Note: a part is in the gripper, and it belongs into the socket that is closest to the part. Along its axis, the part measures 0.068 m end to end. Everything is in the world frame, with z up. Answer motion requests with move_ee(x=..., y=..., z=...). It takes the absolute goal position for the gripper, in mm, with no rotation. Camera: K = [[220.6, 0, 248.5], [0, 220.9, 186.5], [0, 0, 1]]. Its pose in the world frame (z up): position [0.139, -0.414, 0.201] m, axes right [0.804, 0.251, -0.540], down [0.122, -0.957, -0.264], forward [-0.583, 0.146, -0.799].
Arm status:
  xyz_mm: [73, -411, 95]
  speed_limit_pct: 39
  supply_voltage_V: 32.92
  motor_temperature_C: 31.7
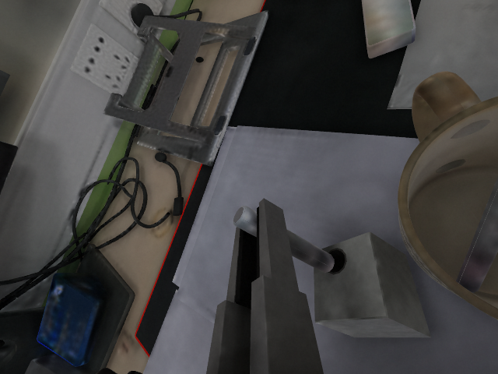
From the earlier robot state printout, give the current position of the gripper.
[73, -411, 95]
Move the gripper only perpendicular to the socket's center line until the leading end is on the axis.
move_ee(x=73, y=-407, z=94)
